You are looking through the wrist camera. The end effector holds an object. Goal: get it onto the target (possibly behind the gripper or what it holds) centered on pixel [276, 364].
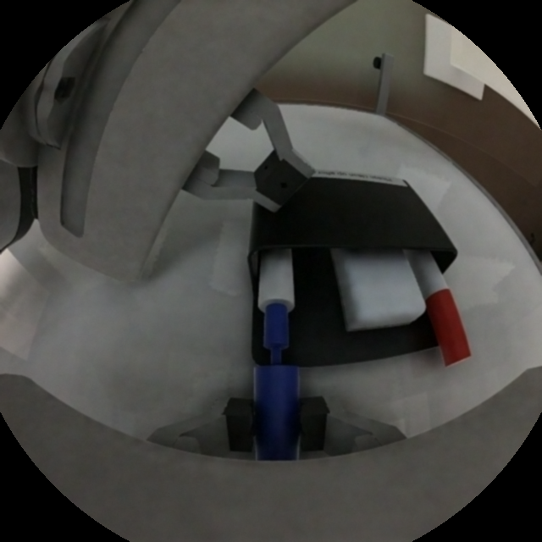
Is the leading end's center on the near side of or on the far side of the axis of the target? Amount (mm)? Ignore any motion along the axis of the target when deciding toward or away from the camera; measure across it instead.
Unclear from this view: somewhere between 5.0 mm to the near side and 5.0 mm to the far side. A closer look or another angle would help.
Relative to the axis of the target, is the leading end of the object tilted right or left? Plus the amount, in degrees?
0°
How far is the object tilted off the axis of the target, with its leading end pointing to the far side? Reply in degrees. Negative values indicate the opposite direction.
-4
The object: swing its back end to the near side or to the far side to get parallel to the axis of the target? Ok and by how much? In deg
Near side, 4°
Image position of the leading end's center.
[276, 368]
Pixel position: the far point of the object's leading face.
[276, 370]
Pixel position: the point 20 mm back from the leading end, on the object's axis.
[276, 413]
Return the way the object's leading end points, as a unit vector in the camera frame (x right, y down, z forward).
[0.00, -0.84, 0.54]
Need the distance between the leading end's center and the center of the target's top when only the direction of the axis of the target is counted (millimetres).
1.6 mm
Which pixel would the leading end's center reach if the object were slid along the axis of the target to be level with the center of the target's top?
[276, 364]
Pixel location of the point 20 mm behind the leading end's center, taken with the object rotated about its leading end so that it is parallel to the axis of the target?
[276, 413]
